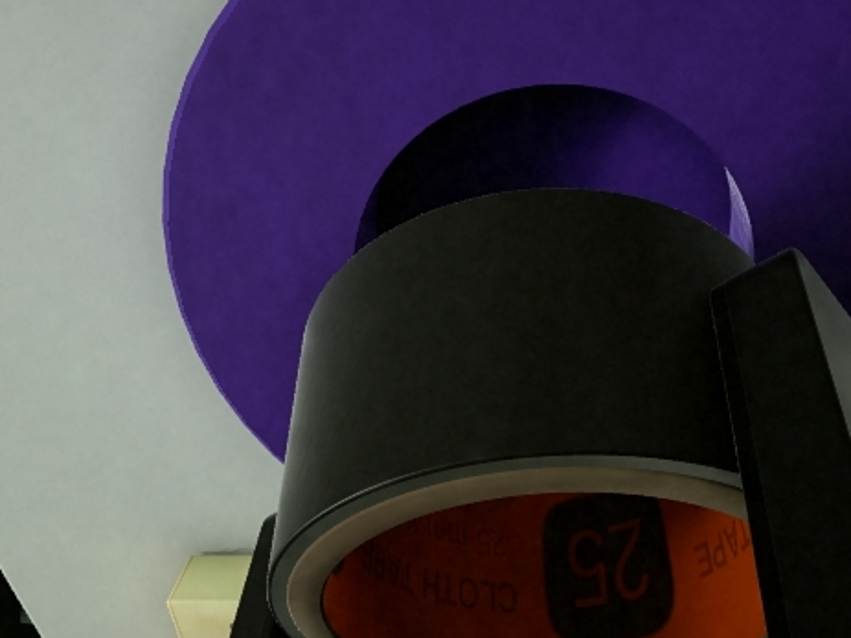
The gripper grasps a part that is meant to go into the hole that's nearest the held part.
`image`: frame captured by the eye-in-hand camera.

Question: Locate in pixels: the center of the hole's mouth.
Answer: (548, 283)
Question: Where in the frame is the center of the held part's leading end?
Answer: (536, 366)
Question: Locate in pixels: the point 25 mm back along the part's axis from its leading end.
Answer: (551, 609)
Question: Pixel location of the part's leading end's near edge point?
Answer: (547, 181)
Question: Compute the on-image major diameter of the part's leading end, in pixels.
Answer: 475 px
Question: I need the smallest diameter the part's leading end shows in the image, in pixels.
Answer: 301 px
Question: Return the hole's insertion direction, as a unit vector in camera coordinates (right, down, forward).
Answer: [0.08, -0.50, 0.86]
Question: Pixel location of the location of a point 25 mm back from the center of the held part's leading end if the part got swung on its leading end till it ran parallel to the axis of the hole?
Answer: (529, 546)
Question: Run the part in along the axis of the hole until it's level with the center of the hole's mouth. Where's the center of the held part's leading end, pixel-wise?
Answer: (539, 277)
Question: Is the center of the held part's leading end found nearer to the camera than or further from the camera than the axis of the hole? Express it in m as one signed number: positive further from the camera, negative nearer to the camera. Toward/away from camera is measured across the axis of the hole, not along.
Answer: -0.0007
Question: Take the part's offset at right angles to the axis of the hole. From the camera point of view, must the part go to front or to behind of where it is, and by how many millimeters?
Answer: To behind, 0.7 mm
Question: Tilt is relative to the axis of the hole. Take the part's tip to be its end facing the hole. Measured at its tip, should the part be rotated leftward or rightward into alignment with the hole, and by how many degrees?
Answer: Rightward, 4°
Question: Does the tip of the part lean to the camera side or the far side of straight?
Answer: It leans to the camera side, by 19°.
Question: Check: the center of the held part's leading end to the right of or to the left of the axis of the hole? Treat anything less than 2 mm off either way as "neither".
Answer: neither
